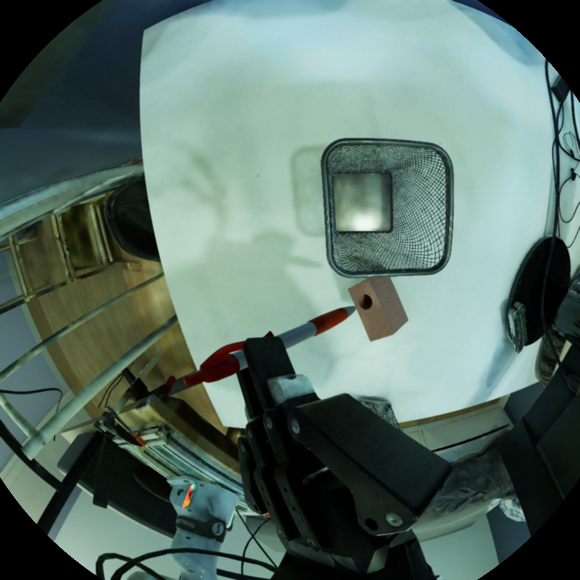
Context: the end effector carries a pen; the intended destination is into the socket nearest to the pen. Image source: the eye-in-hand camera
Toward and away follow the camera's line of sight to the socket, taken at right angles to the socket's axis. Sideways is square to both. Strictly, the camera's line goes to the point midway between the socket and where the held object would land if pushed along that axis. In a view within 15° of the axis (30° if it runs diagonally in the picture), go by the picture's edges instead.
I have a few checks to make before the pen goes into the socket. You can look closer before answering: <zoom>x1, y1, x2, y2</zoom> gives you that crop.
<zoom>300, 250, 400, 350</zoom>
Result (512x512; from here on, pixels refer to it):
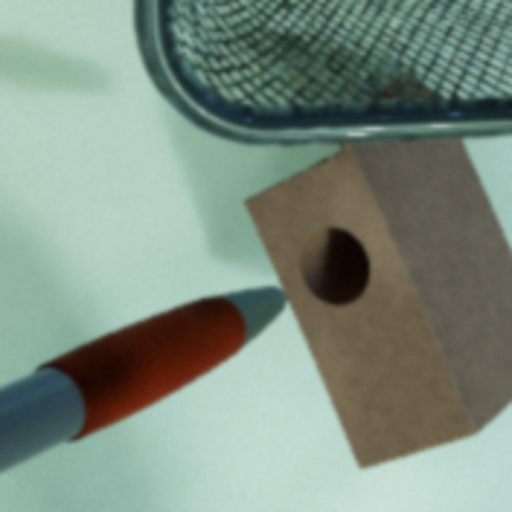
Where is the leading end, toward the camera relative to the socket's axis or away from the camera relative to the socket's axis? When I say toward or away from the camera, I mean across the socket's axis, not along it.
Toward
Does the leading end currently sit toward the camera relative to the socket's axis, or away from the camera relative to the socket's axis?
Toward
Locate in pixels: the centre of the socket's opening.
(334, 266)
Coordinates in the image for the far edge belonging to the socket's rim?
(304, 281)
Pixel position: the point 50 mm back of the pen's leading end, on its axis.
(82, 391)
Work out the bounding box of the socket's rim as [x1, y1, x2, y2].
[299, 226, 369, 305]
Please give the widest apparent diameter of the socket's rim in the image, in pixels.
81 px
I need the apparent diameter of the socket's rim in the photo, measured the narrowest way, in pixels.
68 px
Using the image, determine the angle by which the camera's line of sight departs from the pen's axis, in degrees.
34.9 degrees
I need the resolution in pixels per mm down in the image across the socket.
5.4
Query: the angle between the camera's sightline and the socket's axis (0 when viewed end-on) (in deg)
31.9 degrees
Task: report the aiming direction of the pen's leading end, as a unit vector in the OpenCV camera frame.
[0.72, -0.19, 0.67]
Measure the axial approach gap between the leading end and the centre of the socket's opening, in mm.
28.3 mm
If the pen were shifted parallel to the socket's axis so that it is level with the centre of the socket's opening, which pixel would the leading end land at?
(356, 259)
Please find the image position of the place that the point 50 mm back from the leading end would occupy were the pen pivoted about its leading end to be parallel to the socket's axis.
(82, 391)
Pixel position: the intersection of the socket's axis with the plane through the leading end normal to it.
(253, 305)
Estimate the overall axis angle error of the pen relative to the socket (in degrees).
0.1 degrees
